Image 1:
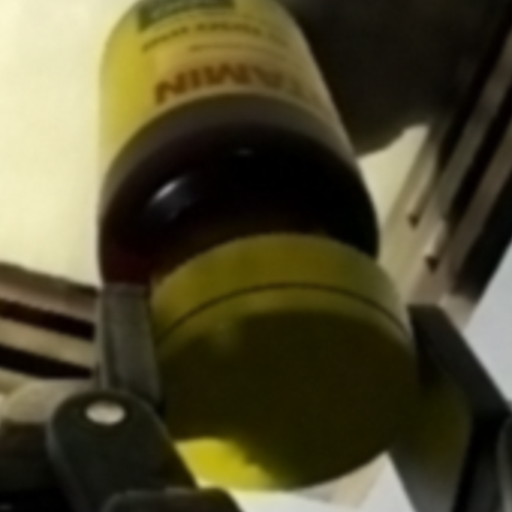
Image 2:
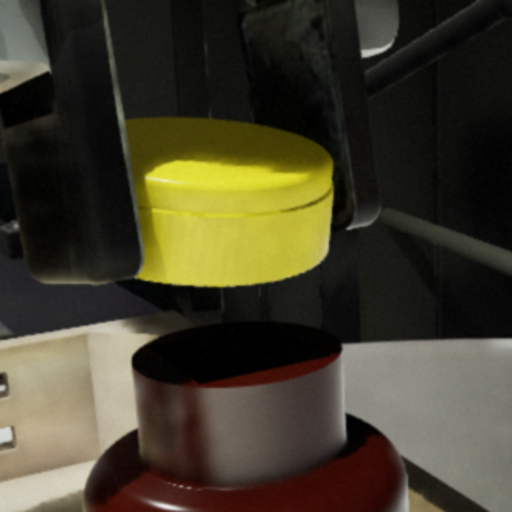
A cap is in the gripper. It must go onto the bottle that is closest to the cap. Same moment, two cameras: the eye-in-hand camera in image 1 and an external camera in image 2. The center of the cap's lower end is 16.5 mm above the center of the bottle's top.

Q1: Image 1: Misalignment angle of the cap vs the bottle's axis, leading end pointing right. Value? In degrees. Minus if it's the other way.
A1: 3
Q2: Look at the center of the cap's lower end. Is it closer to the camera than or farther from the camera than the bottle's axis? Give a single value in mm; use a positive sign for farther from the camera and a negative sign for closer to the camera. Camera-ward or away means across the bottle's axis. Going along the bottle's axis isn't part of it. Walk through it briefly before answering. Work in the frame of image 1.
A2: Image 1: leading end at (272, 336), bottle at (252, 320)
Image 2: leading end at (198, 237), bottle at (237, 351)
Let g be the gap along the axis, d the offset away from image 1's camera, and s the offset to the right in image 1
s ≈ 2.7 mm
In image 1 it looks 2.8 mm out along the axis: 0.57 g + 0.82 d - 0.01 s = 2.8
In image 2 it looks 17.8 mm out along the axis: 0.95 g - 0.18 d + 0.25 s = 17.8
Solving: g = 16.5 mm, d = -8.0 mm
Answer: -8.0
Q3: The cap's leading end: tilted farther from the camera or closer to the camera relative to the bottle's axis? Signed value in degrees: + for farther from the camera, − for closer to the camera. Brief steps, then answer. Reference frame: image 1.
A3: If it were straight, the cap would be seen about 35° from end-on
It's seen about 46° from end-on
Its back end leans 46 - 35 = 11° farther from the camera, so its leading end points closer to the camera
Answer: -11
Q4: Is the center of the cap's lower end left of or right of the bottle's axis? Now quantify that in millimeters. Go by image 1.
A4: Right, 2.7 mm
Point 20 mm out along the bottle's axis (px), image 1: (265, 395)
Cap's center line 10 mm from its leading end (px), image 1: (279, 386)
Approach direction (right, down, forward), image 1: [0.03, -0.54, 0.84]
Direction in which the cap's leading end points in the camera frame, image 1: [0.03, -0.69, 0.73]
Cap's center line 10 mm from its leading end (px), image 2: (201, 174)
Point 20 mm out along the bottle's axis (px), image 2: (228, 221)
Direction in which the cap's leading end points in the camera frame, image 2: [-0.08, 0.92, 0.39]
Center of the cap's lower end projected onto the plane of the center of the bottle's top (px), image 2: (206, 340)
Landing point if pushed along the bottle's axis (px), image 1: (260, 277)
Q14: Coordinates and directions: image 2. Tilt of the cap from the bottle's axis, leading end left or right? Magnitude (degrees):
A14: Left, 7 deg
